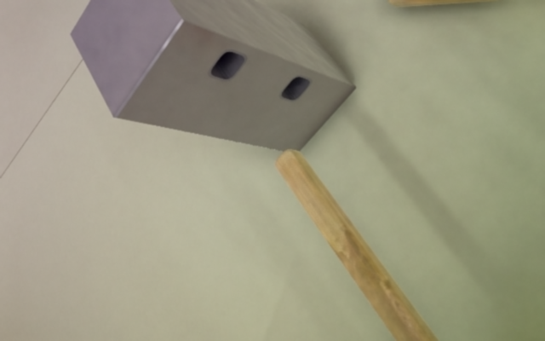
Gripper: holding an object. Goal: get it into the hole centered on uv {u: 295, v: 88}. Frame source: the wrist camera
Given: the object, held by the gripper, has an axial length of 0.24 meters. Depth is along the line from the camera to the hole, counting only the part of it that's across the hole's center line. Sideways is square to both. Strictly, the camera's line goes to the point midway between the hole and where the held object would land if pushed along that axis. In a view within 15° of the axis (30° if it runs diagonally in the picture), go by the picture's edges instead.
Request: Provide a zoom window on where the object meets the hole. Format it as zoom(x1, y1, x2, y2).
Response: zoom(150, 0, 430, 280)
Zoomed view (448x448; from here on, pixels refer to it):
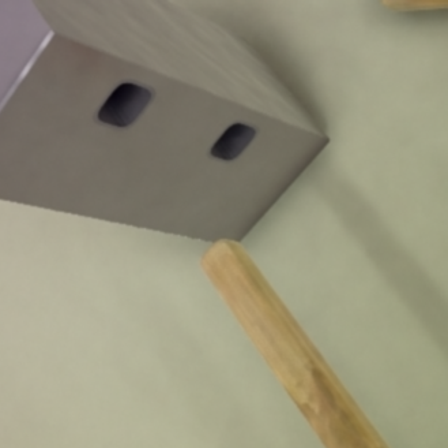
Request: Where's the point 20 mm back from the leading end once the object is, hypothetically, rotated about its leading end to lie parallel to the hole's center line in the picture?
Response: (274, 333)
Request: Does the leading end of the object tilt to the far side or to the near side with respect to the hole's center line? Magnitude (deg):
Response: 2° to the near side
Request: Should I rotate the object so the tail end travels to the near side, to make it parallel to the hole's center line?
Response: Yes
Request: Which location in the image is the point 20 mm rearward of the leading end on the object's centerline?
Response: (276, 334)
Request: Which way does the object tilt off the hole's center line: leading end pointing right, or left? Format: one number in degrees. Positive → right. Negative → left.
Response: -1
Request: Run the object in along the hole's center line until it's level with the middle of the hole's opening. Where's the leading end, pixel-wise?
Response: (146, 149)
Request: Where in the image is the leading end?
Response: (216, 250)
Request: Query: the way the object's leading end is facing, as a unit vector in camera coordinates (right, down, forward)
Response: [-0.51, -0.73, 0.45]
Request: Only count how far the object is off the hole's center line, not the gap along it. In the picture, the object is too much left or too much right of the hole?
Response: Too much left
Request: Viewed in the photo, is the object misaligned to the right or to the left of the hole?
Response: Left
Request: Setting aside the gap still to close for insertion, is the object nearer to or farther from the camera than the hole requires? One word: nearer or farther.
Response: nearer
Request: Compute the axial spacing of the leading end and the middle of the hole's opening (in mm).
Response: 27.5
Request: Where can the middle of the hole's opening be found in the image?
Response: (233, 142)
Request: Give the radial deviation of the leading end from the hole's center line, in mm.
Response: 21.7
